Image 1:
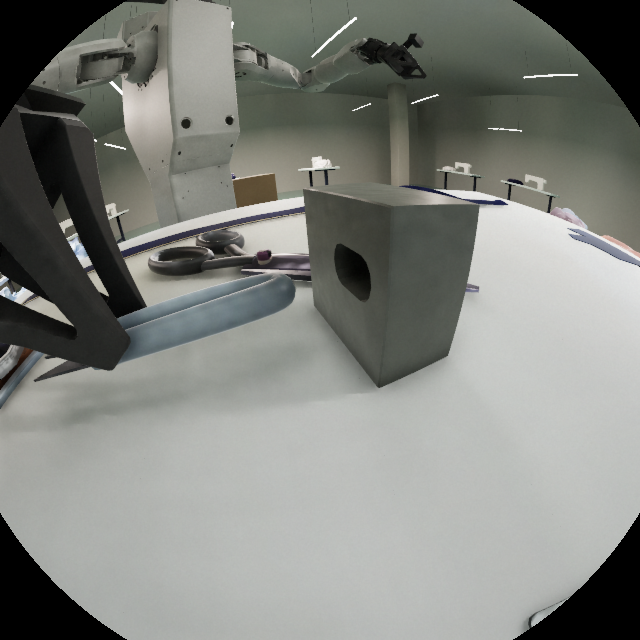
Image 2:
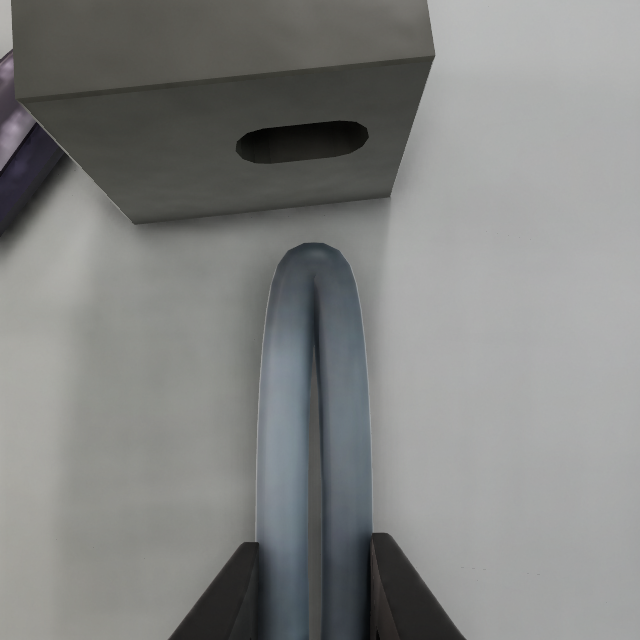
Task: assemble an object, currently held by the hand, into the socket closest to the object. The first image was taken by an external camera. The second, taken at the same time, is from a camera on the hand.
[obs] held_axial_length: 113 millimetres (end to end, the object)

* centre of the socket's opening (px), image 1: (350, 271)
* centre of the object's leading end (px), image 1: (294, 286)
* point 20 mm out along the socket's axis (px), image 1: (289, 285)
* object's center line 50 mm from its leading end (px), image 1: (144, 330)
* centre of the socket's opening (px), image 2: (302, 143)
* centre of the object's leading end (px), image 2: (313, 242)
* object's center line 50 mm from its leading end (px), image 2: (314, 529)
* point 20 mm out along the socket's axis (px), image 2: (314, 249)
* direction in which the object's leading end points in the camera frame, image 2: [0.00, -1.00, 0.09]
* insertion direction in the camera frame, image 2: [-0.11, -0.98, 0.16]
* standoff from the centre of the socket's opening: 18.5 mm
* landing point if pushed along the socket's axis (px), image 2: (302, 144)
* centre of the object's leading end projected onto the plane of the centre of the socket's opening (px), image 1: (350, 273)
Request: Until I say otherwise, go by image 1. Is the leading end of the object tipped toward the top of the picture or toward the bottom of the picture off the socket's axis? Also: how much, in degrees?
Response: up, 1°
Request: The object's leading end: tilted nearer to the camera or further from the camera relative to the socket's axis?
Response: nearer
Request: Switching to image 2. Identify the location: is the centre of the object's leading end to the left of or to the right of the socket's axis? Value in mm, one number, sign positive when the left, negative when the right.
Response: +0.1
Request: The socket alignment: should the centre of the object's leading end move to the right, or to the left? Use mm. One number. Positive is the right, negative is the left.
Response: +0.1
